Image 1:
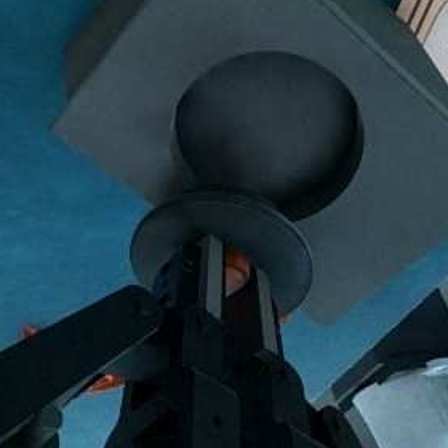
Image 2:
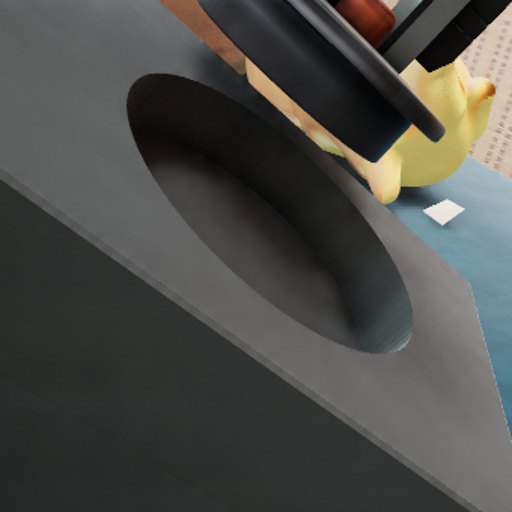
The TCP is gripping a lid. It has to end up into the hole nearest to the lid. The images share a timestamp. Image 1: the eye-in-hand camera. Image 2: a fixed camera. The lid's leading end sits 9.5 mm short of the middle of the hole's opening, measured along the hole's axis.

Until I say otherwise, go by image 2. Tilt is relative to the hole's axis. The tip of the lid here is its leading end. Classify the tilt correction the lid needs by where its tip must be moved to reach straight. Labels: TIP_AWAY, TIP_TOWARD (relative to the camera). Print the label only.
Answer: TIP_AWAY
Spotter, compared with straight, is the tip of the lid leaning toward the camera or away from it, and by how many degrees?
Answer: Toward the camera, 8.8°
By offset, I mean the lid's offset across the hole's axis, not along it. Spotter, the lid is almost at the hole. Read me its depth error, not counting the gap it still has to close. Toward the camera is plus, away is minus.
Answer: -31.0 mm
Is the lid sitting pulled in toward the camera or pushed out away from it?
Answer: Pushed out away from the camera, 31.0 mm.
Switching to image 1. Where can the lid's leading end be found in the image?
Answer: [225, 238]
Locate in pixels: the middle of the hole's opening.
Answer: [265, 145]
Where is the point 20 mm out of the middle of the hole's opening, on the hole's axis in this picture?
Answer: [266, 174]
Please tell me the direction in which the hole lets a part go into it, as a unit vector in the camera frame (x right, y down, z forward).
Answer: [0.08, -0.49, 0.87]
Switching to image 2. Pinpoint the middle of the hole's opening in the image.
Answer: [288, 209]
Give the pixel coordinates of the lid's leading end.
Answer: [291, 83]
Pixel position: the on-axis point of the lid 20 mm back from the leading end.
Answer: [354, 11]
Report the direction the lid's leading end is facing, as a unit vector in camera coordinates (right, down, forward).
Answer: [-0.69, 0.70, 0.18]
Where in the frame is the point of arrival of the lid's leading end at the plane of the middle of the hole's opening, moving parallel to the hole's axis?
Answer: [262, 114]
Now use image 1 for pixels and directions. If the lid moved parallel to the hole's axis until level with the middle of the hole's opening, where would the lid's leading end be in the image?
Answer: [226, 223]
